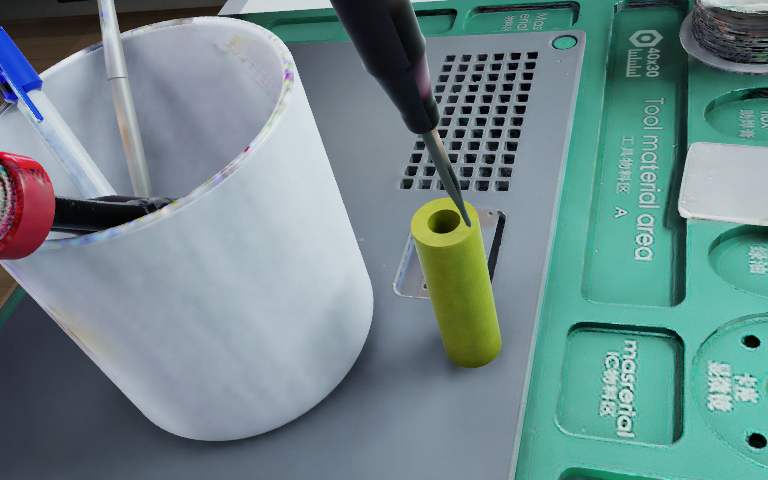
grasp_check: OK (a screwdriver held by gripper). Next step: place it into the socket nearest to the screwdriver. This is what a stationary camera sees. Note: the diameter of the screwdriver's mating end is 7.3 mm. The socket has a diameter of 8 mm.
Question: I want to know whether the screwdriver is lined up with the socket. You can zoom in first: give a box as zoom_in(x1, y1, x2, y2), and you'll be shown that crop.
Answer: zoom_in(390, 130, 560, 300)
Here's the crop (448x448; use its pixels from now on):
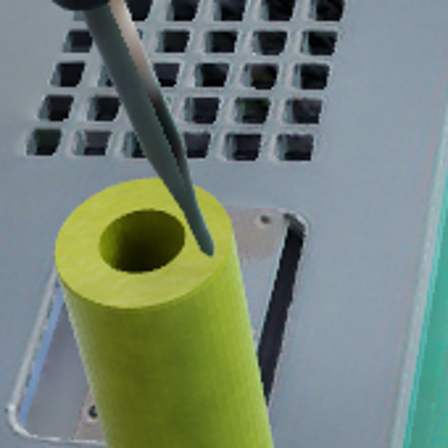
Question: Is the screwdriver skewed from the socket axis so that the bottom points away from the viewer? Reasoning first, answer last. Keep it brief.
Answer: Bottom at x=211, y=255
20 mm back along its center line: x=146, y=106
If it were straight, that would be at x=177, y=87
The difference has a component of 9.7 px toward the viewer
At about 8.18 px/mm, that's 9.7 / 8.18 = 1.2 mm
Its tail end leans asin(1.2 / 20) = 3° that way, so its bottom points away from the viewer
Final answer: yes
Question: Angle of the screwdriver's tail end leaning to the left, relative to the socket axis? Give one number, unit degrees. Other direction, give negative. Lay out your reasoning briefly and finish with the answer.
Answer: Bottom at x=211, y=255
20 mm back along its center line: x=146, y=106
If it were straight, that would be at x=177, y=87
The difference has a component of 34.4 px to the left
At about 12.45 px/mm, that's 34.4 / 12.45 = 2.8 mm
Its tail end leans asin(2.8 / 20) = 8° that way, so its bottom points to the right
Final answer: 8
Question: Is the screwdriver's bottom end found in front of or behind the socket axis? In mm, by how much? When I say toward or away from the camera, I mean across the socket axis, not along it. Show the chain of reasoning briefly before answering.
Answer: Bottom at x=211, y=255, socket at x=142, y=240
Gap along the axis ≈ 0.9 mm
Pushed straight in, it lands at x=212, y=262
Its miss has a component of 35.8 px toward the viewer
Scale that way ≈ 8.0 px/mm
Offset = 35.8 / 8.0 = 4.5 mm
Final answer: in front, 4.5 mm
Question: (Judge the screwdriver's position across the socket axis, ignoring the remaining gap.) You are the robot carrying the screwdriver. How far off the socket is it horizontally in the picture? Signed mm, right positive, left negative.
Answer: +5.7 mm
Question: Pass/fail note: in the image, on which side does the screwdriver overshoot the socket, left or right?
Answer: Right
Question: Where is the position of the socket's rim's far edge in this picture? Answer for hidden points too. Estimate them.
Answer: x=135, y=210
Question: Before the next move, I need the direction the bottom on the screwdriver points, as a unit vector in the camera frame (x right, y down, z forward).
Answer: [0.35, 0.59, 0.73]
